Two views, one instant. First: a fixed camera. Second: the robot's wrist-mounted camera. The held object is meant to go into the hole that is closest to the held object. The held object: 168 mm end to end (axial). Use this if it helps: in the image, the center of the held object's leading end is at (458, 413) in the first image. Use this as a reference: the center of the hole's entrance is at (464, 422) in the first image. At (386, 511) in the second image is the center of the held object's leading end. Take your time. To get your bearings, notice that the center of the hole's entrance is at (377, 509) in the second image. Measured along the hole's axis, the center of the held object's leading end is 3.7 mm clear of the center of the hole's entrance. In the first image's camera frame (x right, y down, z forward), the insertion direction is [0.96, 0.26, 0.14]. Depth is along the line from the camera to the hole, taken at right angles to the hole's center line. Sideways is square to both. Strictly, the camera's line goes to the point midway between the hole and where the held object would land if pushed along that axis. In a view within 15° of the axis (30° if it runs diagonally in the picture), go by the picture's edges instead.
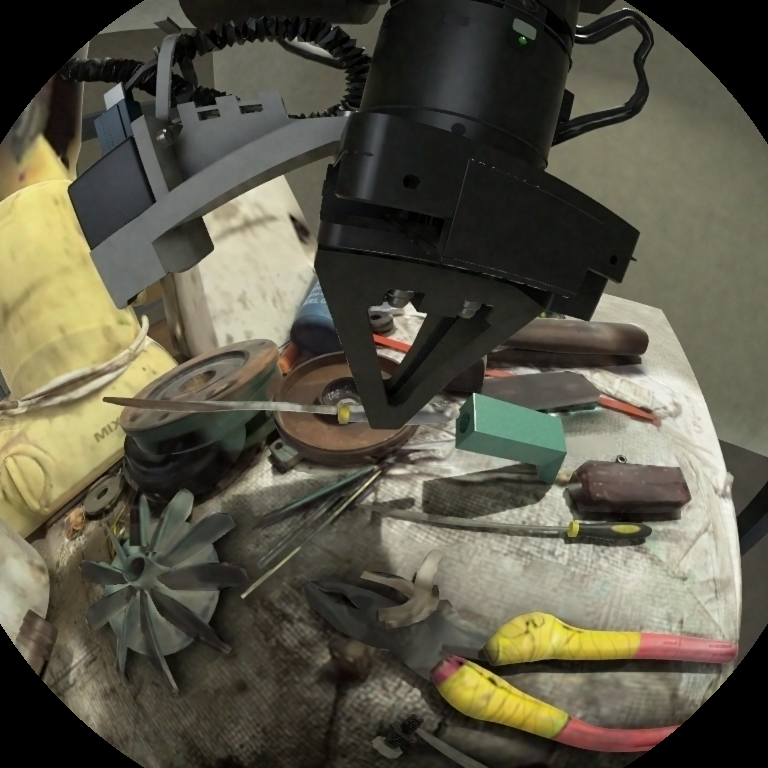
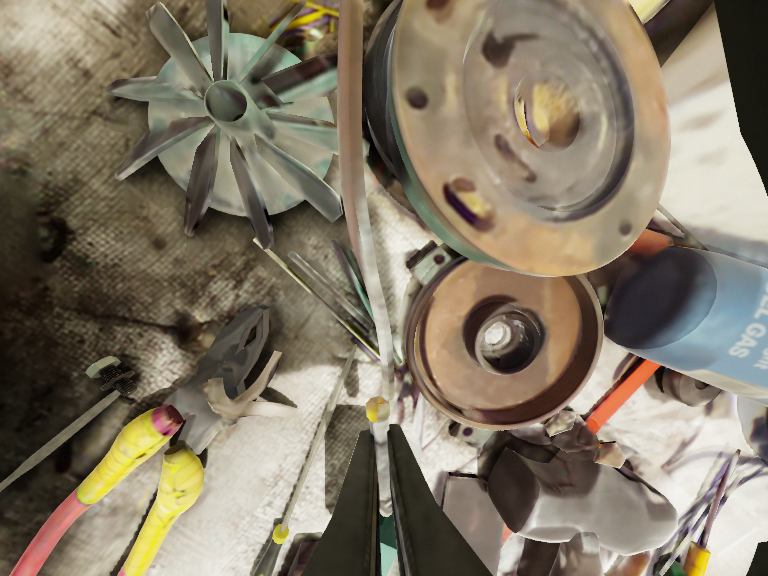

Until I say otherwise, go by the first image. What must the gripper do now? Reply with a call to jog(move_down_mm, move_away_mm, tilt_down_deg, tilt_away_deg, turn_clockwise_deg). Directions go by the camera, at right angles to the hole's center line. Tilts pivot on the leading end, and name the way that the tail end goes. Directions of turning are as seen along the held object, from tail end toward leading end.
jog(3.4, -1.3, -13, 6, 0)

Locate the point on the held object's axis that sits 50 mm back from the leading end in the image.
(350, 412)

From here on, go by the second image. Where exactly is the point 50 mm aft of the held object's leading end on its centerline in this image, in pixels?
(378, 416)

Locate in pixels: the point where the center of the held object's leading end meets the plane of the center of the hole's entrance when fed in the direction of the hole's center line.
(384, 515)

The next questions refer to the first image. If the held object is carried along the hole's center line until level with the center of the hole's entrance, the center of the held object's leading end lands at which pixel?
(465, 415)

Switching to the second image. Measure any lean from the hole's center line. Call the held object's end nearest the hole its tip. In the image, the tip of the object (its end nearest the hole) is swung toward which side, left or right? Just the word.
right

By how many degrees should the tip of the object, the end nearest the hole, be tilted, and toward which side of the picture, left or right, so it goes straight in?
14° to the left
